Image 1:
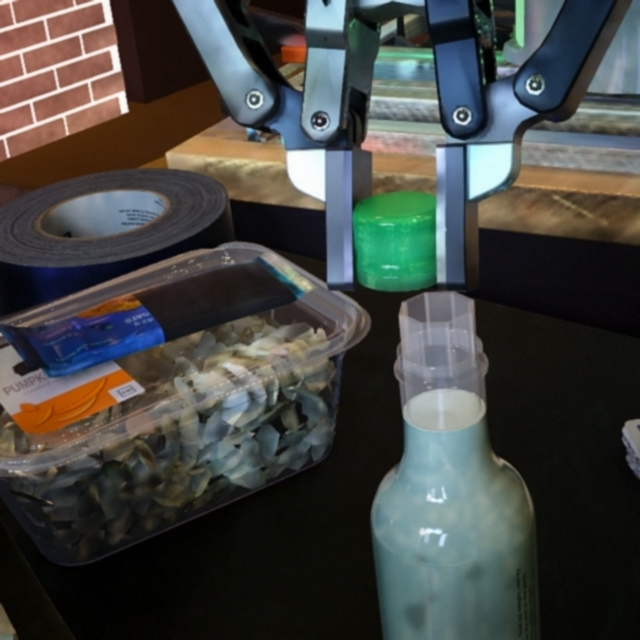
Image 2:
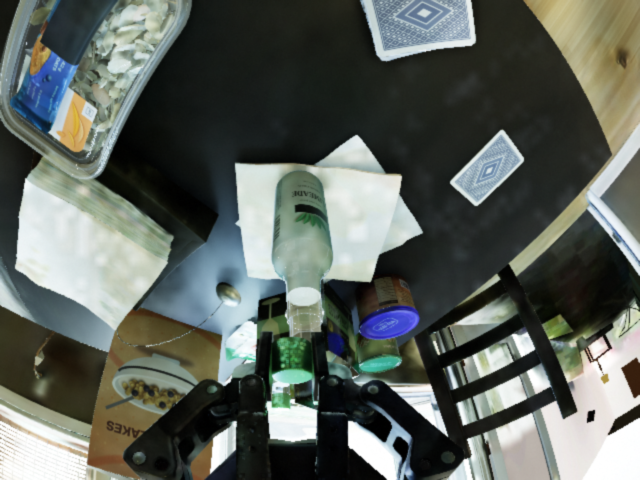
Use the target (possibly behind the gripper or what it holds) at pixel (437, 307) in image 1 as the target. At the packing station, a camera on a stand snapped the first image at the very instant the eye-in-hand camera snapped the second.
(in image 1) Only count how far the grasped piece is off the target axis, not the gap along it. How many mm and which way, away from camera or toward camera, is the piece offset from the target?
5.9 mm away from the camera.
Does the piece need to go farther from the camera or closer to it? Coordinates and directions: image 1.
Closer to the camera, by 5.9 mm.
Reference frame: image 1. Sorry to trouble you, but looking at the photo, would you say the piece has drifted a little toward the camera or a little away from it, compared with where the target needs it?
away
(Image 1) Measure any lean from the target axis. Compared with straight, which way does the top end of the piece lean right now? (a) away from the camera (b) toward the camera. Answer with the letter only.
a
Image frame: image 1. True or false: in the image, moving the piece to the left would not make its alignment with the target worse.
False
